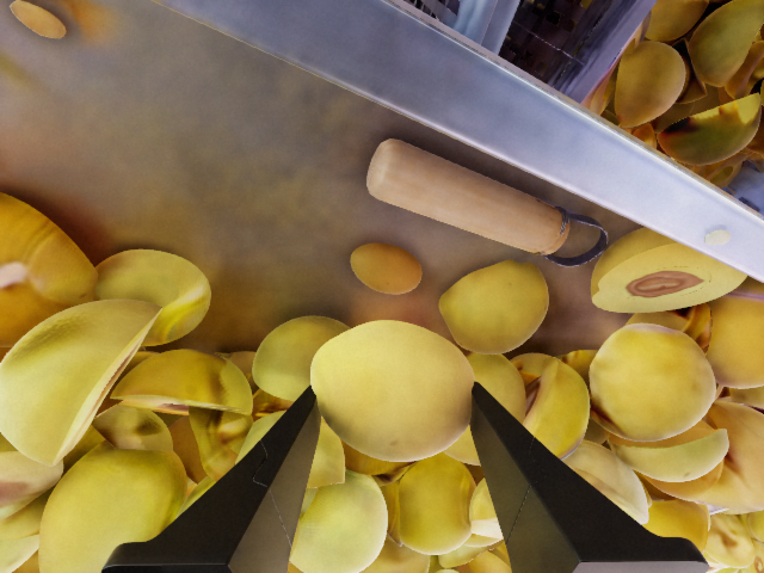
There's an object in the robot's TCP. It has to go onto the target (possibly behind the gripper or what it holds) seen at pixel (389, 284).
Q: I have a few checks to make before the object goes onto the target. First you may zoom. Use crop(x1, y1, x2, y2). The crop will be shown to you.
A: crop(330, 180, 630, 480)
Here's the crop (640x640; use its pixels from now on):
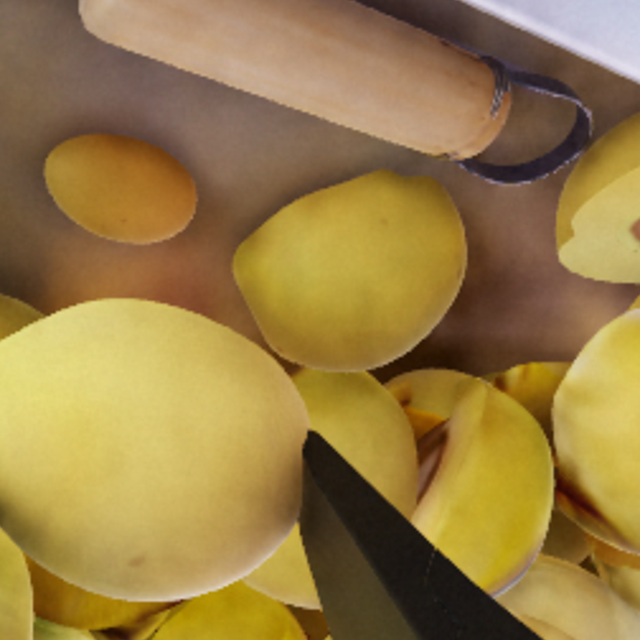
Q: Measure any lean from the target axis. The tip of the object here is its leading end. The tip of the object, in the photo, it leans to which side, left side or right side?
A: right
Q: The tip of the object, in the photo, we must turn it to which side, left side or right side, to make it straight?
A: left
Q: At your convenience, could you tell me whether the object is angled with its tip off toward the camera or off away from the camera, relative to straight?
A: Away
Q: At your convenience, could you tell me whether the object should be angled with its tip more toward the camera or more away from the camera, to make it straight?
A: Toward
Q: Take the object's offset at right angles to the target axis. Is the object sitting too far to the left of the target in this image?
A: Yes
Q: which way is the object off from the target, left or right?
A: left
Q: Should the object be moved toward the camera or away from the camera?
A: toward the camera
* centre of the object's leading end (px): [137, 433]
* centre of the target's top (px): [126, 222]
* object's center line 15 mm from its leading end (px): [142, 495]
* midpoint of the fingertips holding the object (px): [139, 443]
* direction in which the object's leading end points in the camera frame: [-0.03, -0.51, 0.86]
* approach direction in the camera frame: [-0.11, -0.71, 0.70]
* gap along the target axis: 53.3 mm
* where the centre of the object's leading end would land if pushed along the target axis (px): [109, 236]
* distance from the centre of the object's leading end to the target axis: 6.2 mm
